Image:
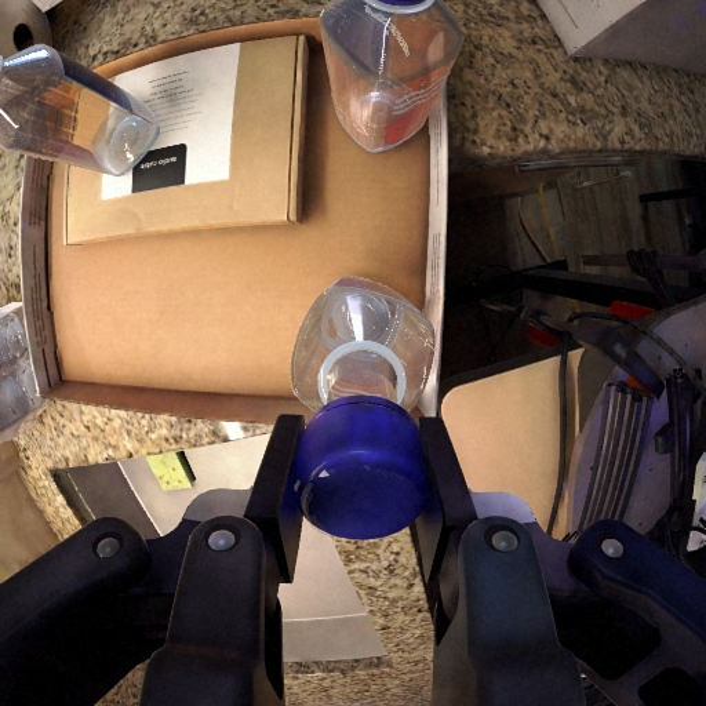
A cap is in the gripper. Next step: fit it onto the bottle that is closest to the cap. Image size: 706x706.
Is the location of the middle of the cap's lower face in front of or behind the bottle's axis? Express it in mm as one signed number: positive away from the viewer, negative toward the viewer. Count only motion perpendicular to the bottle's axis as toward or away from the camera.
0
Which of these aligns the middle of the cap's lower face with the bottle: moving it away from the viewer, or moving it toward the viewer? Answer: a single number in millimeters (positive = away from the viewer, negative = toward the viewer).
0
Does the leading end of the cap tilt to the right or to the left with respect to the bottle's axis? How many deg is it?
right, 1°
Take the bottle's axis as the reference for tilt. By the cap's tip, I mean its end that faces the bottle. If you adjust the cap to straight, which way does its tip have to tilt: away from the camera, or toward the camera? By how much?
Away from the camera, 9 degrees
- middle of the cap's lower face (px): (361, 441)
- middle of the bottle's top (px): (362, 403)
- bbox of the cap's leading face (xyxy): [304, 392, 419, 482]
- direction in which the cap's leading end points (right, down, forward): [0.03, -0.41, 0.91]
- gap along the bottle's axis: 27 mm
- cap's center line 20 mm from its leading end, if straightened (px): (362, 488)
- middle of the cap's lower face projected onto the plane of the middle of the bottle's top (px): (361, 401)
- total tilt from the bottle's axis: 10°
